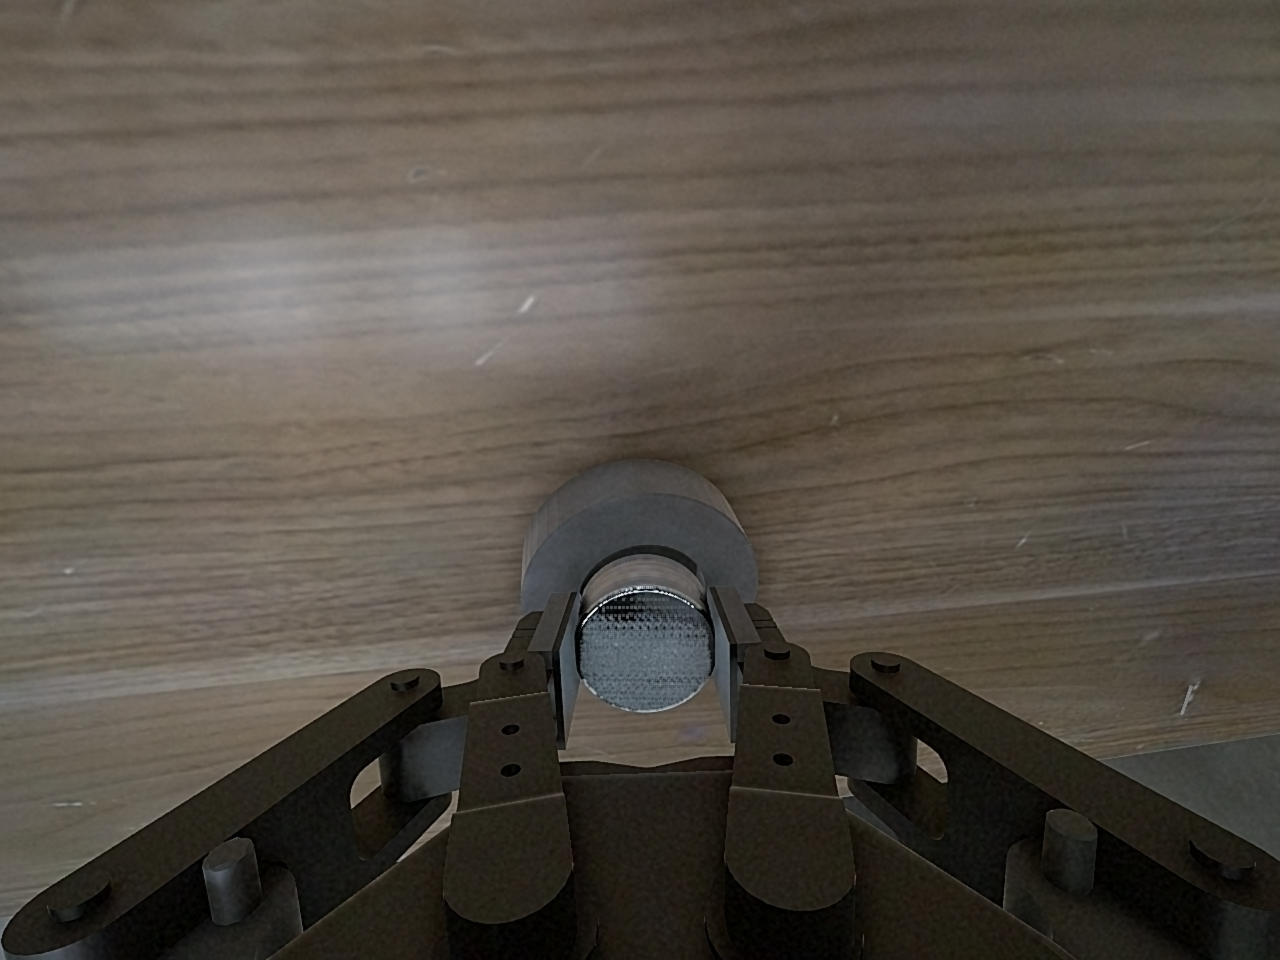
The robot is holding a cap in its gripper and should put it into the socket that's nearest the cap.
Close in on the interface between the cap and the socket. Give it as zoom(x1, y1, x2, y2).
zoom(510, 450, 780, 720)
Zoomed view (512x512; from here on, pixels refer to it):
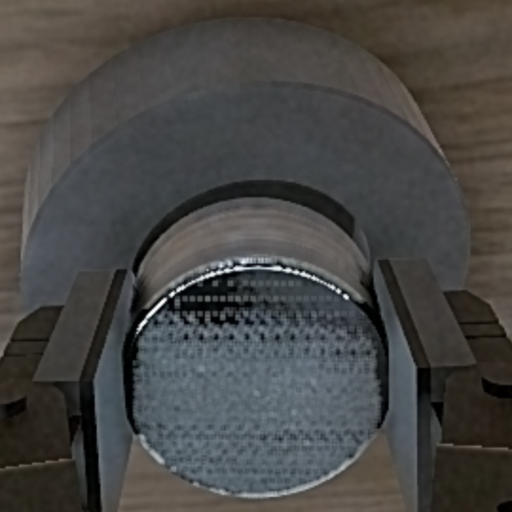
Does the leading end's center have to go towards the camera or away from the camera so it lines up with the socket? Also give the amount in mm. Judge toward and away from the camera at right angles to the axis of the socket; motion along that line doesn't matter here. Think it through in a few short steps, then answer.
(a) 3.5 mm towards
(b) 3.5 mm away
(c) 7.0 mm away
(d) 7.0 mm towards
Leading end at (254, 311), socket at (251, 280)
Gap along the axis ≈ 10.7 mm
Pushed straight in, it lands at (243, 263)
Its miss has a component of 18.1 px towards the camera
Scale that way ≈ 5.15 px/mm
Offset = 18.1 / 5.15 = 3.5 mm
Answer: b
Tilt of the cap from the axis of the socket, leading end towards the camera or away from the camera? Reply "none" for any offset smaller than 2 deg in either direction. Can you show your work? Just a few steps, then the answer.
If it were straight, the cap would be seen about 42° from end-on
It's seen about 29° from end-on
Its back end leans 42 - 29 = 13° towards the camera, so its leading end points away from the camera
Answer: away
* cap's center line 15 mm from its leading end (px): (256, 368)
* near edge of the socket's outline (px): (229, 183)
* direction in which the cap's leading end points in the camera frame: [-0.01, -0.29, 0.96]
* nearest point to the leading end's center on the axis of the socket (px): (262, 328)
